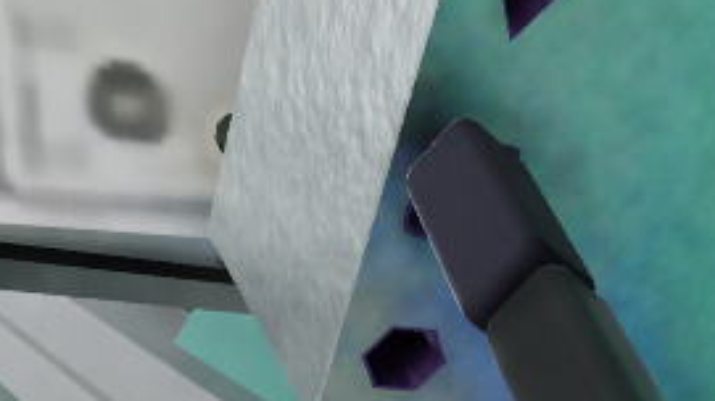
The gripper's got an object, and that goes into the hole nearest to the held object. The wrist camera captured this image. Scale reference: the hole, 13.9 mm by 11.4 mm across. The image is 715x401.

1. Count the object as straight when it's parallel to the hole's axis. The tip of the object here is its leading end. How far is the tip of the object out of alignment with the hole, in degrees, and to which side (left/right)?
4 degrees, right

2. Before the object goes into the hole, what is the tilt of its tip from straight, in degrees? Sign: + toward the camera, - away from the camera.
-14°

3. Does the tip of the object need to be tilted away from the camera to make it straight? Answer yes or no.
no

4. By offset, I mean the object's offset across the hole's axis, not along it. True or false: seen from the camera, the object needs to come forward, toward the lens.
False

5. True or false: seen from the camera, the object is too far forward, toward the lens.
True

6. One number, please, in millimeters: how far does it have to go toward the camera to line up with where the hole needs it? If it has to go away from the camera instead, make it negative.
-5.8 mm

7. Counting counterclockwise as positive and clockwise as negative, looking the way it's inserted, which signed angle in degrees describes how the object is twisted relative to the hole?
-25°
